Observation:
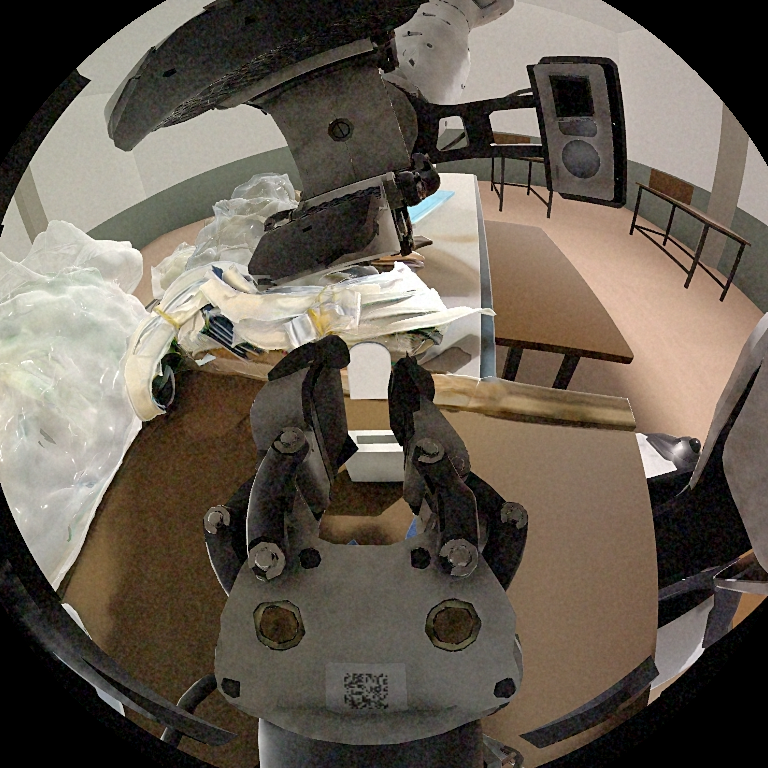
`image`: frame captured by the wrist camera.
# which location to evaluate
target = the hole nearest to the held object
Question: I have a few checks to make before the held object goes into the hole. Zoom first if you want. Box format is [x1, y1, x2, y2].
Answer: [330, 300, 480, 450]
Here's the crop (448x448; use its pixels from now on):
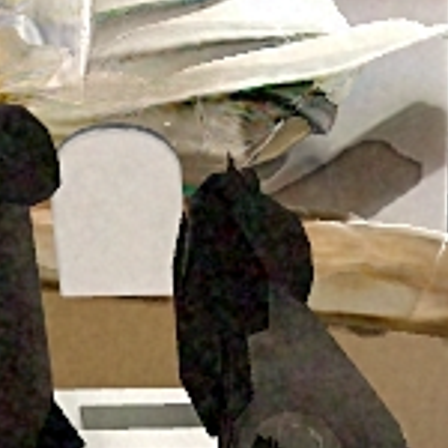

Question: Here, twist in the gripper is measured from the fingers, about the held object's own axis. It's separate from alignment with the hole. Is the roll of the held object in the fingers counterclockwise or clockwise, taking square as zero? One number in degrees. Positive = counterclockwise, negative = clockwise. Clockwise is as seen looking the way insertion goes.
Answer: 0

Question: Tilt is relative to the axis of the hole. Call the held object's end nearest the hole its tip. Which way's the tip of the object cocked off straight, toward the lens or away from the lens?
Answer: Away

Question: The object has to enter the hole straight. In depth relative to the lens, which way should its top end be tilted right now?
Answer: Away from the lens

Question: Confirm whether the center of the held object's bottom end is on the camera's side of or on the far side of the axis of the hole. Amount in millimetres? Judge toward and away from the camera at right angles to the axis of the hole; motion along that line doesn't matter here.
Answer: Far side, 6 mm

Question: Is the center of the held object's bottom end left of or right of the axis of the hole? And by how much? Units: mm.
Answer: Right, 1 mm

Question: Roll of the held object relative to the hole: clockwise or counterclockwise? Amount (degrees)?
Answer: Counterclockwise, 4°

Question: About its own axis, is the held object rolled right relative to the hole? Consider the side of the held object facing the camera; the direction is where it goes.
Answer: Yes

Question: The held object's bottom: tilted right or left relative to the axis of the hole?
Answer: Left

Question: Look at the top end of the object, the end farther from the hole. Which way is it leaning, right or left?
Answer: Right

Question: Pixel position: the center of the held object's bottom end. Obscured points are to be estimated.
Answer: [121, 291]

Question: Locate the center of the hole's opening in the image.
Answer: [140, 416]

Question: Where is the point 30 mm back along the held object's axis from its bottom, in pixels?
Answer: [115, 163]

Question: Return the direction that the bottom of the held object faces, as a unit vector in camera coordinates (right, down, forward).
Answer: [-0.01, 0.61, 0.79]

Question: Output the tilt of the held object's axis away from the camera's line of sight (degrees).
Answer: 35°

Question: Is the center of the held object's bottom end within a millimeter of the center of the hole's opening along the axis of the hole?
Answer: No

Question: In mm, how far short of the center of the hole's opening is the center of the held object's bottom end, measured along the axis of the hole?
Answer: 28 mm

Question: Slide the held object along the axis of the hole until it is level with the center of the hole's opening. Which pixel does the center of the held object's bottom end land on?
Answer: [140, 390]

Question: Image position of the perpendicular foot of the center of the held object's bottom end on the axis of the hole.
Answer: [120, 319]
